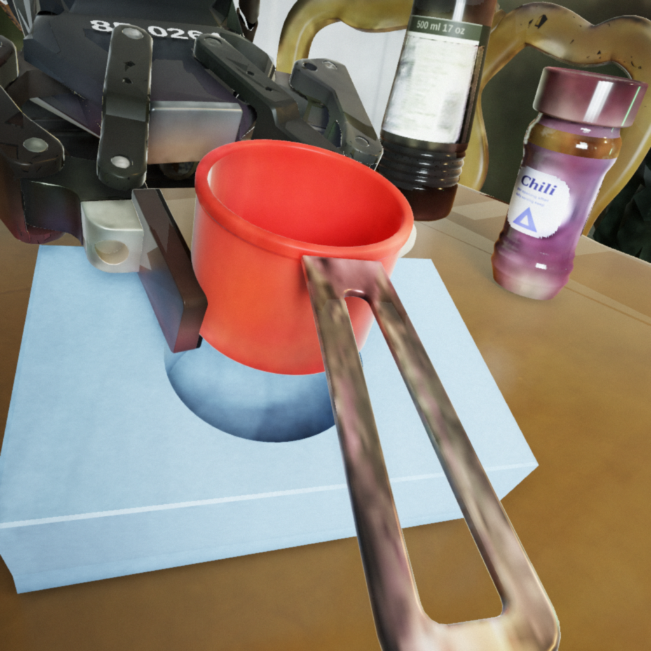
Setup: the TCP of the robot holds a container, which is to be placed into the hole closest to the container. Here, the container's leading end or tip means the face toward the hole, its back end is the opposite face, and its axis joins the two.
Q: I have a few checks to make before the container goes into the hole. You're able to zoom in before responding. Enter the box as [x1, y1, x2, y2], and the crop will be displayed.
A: [20, 160, 420, 560]
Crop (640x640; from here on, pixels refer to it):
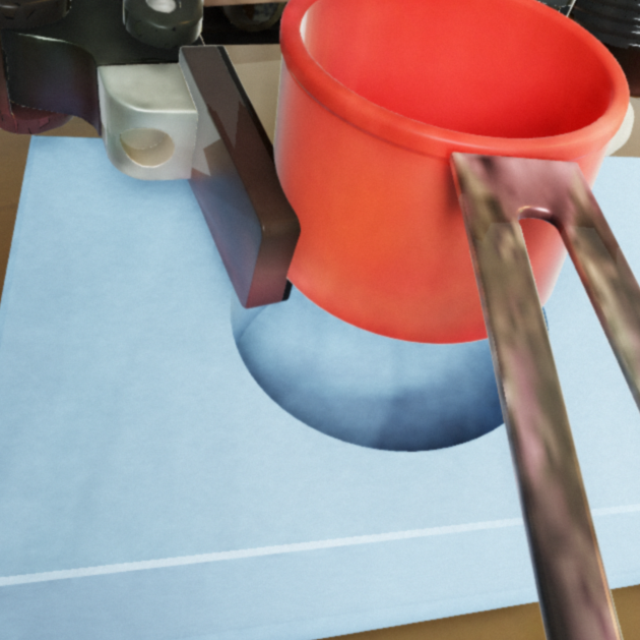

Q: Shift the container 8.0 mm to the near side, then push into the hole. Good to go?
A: Not yet. Swing the container's back end 6° to the near side, pivoting on its leading end. Then make that move, and push it straight in.
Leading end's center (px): (416, 238)
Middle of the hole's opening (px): (396, 309)
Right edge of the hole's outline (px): (549, 347)
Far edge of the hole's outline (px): (423, 205)
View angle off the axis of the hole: 40°
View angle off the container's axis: 51°
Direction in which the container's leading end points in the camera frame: [-0.23, 0.74, 0.64]
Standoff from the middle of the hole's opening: 9.9 mm
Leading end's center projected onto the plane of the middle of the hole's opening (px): (406, 276)
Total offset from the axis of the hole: 8.0 mm
